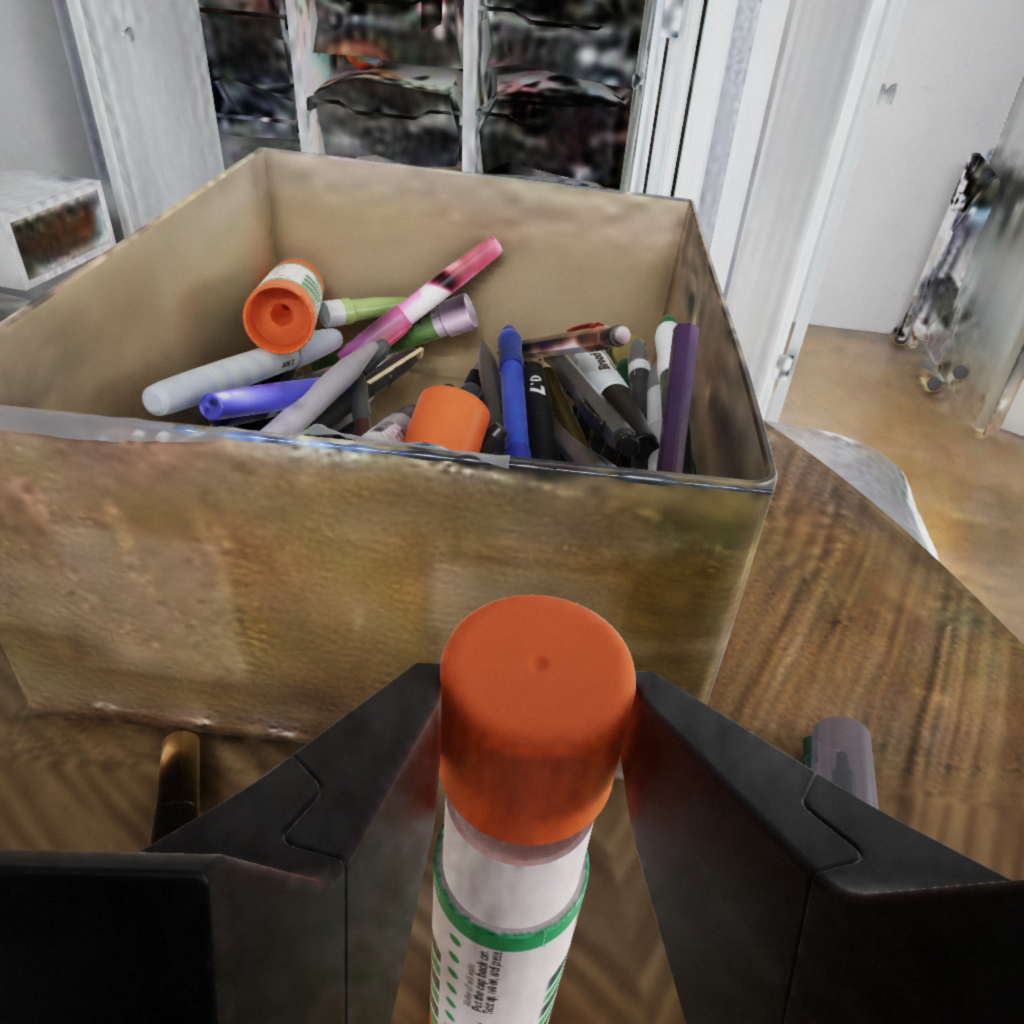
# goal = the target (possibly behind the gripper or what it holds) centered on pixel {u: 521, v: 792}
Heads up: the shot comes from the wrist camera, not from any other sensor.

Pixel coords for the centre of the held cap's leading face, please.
(526, 761)
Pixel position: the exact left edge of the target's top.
(446, 778)
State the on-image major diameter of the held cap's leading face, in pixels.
175 px
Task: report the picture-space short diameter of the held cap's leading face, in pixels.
155 px
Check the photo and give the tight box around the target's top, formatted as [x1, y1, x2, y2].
[445, 728, 597, 866]
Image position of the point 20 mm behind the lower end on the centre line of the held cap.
(537, 676)
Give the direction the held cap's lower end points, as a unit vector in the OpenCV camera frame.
[-0.06, 0.76, 0.64]
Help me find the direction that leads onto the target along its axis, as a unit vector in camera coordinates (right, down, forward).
[-0.08, 0.78, 0.62]
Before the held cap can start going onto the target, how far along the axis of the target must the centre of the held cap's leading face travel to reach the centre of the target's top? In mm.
6 mm
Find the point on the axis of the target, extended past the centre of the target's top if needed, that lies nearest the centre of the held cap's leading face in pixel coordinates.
(524, 770)
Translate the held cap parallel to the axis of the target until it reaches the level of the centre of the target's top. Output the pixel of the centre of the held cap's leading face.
(523, 782)
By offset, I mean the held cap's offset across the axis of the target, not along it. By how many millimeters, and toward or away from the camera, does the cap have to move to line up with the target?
2 mm toward the camera.
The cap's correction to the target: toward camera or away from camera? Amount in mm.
Toward camera, 2 mm.
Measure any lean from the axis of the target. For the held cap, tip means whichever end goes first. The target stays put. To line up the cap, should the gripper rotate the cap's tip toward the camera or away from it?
Rotate the tip 2° toward the camera.
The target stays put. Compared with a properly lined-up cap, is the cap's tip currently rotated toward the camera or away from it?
The tip is rotated 2° away from the camera.
